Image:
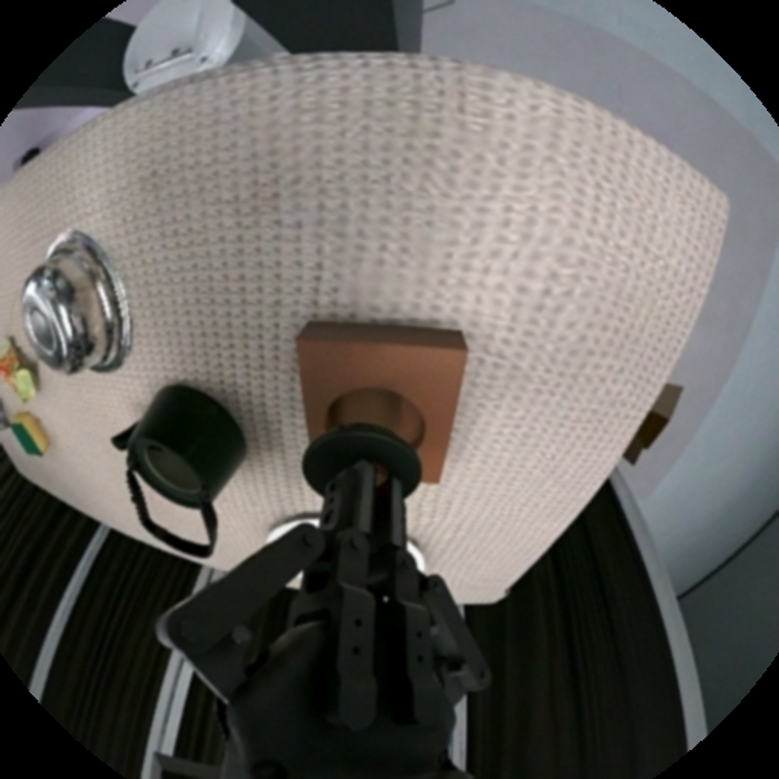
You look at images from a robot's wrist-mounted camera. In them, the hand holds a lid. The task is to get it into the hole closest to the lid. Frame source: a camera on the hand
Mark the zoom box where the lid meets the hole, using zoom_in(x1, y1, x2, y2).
zoom_in(280, 300, 480, 500)
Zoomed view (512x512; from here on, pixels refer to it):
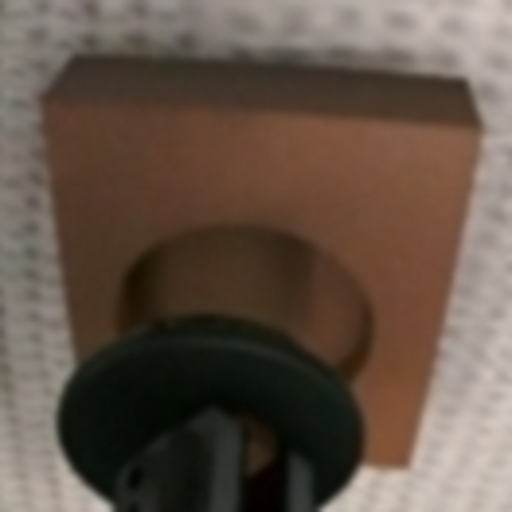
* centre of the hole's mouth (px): (242, 331)
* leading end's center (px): (213, 402)
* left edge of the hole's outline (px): (113, 310)
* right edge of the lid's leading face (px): (331, 415)
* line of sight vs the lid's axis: 47°
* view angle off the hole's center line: 42°
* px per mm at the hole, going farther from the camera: 3.2
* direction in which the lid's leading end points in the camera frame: [0.00, -0.57, 0.82]
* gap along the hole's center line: 29.0 mm
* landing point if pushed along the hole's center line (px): (229, 310)
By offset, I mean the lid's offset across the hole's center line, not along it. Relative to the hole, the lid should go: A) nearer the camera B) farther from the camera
B
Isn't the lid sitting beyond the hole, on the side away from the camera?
No
